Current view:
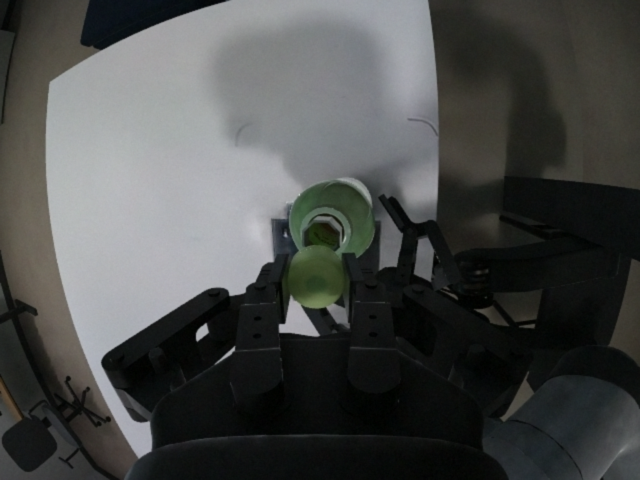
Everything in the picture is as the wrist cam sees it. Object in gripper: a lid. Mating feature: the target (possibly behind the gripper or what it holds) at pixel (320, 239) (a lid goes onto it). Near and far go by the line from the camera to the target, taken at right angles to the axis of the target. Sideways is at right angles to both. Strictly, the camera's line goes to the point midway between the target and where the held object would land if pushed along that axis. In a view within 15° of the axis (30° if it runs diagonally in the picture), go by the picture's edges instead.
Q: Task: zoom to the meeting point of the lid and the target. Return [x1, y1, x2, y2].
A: [250, 220, 380, 350]
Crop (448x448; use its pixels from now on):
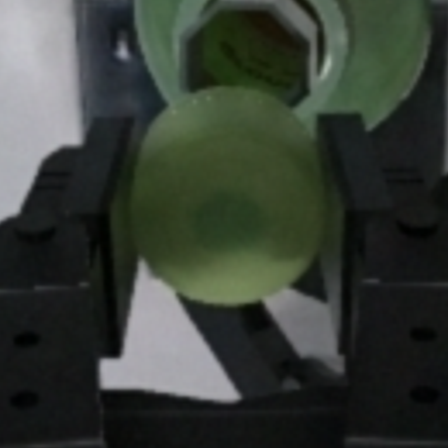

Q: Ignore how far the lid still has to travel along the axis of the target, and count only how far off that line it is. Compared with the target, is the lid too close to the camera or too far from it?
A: Too far

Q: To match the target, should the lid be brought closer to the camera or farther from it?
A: Closer

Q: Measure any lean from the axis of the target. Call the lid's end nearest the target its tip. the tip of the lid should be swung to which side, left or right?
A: right
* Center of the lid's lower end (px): [228, 173]
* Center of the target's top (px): [243, 66]
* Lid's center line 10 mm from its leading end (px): [228, 199]
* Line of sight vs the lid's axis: 23°
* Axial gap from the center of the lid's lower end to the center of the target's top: 14.1 mm
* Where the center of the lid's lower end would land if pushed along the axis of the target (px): [242, 147]
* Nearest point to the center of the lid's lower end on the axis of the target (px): [229, 86]
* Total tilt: 10°
